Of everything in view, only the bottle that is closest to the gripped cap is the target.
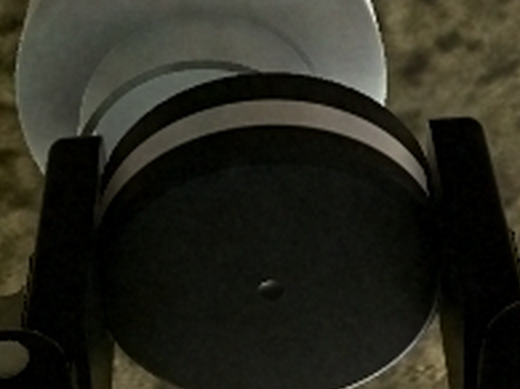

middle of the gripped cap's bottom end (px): (266, 203)
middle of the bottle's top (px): (203, 176)
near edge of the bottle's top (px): (196, 59)
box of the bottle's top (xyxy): [72, 59, 331, 285]
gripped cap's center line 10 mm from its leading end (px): (269, 262)
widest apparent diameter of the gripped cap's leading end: 335 px
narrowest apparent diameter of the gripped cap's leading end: 251 px
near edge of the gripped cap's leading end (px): (261, 69)
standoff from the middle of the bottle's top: 7 mm
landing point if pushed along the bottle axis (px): (263, 175)
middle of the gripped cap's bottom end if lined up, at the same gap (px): (203, 204)
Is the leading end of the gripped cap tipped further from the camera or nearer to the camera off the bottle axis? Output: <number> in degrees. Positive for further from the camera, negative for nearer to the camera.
-11
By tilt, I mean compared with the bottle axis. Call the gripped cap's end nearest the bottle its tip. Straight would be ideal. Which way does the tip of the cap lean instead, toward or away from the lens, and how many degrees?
Toward the lens, 11°
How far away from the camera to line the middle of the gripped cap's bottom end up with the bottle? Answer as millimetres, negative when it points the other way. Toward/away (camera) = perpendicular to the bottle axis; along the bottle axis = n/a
0
